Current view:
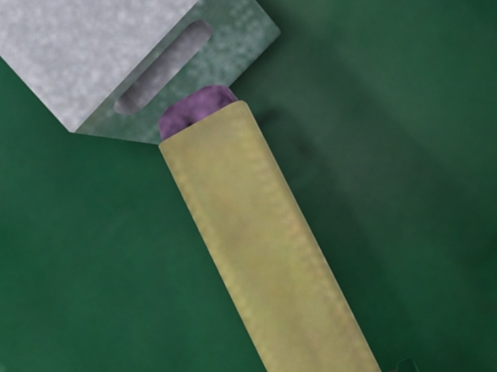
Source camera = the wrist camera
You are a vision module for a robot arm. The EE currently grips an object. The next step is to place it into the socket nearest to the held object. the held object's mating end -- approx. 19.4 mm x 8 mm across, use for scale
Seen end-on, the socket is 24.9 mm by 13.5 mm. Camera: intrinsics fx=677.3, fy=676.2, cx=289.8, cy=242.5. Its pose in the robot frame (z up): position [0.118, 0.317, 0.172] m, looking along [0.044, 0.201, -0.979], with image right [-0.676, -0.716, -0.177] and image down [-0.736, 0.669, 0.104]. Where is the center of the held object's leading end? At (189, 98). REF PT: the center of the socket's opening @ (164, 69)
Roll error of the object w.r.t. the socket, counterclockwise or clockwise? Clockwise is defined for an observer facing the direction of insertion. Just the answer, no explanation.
clockwise
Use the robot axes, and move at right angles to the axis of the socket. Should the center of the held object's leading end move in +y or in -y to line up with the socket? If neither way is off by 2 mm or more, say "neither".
neither
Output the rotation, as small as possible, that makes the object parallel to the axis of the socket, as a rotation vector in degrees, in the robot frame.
[0, -4, 16]
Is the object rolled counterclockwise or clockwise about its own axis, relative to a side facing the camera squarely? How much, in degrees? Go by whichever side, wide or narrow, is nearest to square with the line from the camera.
11° counterclockwise
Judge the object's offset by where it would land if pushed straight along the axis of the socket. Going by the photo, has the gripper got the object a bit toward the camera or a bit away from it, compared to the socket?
A bit away from the camera, 1.7 mm.
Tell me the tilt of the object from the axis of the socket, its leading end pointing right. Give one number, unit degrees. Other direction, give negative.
+16
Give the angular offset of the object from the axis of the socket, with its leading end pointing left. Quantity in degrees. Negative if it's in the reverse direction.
-16
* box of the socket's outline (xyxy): [113, 19, 212, 114]
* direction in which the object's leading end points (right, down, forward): [-0.44, -0.89, 0.06]
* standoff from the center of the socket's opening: 7.3 mm
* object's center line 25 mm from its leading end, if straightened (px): (274, 190)
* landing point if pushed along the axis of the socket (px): (165, 72)
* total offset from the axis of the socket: 1.8 mm
